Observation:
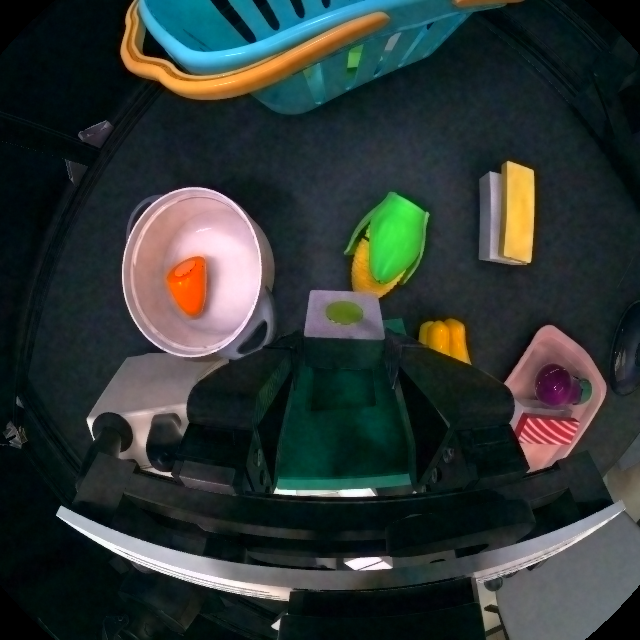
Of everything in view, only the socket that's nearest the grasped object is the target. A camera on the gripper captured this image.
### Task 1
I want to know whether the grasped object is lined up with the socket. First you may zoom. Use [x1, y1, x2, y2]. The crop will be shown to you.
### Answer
[270, 280, 420, 430]
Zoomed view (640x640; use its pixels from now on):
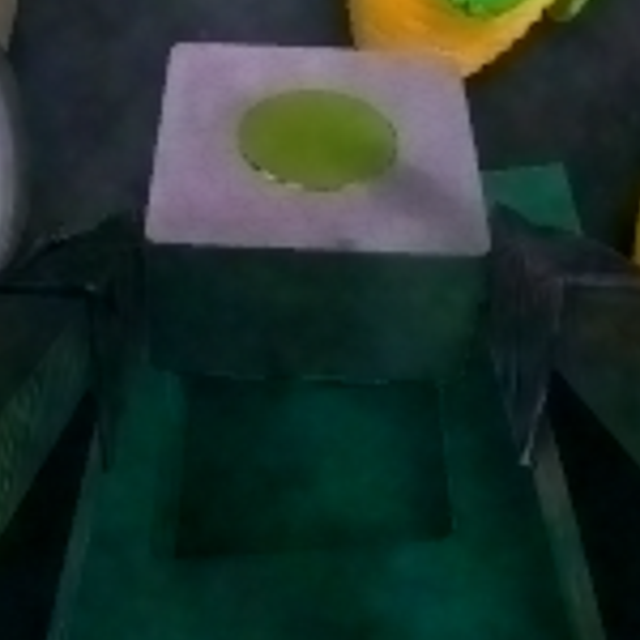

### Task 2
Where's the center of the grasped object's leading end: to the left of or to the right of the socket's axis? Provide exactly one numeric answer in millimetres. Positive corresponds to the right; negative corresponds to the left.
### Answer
4.6

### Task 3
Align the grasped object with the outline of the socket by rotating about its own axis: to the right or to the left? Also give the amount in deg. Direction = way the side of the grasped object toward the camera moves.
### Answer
0 degrees

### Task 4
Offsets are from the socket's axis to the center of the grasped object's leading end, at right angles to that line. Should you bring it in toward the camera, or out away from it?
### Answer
In toward the camera

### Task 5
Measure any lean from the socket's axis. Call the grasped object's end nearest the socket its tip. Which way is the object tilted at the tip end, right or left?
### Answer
Left

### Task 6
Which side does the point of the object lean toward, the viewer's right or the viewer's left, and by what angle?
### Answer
The viewer's left, 10°

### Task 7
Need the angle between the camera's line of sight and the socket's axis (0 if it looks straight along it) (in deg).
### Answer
41

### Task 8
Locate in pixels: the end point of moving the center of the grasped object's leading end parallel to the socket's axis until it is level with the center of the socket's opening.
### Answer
(324, 370)

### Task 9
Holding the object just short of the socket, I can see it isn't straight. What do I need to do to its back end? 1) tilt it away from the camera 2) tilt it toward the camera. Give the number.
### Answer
1

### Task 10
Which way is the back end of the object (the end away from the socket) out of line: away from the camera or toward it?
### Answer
Toward it

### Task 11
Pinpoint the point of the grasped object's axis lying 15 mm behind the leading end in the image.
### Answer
(314, 178)

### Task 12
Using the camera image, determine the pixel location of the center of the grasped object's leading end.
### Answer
(306, 269)

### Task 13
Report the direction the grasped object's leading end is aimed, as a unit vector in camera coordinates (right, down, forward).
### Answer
[-0.01, 0.77, 0.64]

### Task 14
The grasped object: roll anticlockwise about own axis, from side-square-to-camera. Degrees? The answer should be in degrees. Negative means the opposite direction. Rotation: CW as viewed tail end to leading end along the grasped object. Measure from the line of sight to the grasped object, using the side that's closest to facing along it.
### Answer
3

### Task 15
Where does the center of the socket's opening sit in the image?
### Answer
(300, 432)

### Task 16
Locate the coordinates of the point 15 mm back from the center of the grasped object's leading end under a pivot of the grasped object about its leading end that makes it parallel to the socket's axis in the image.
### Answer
(290, 176)
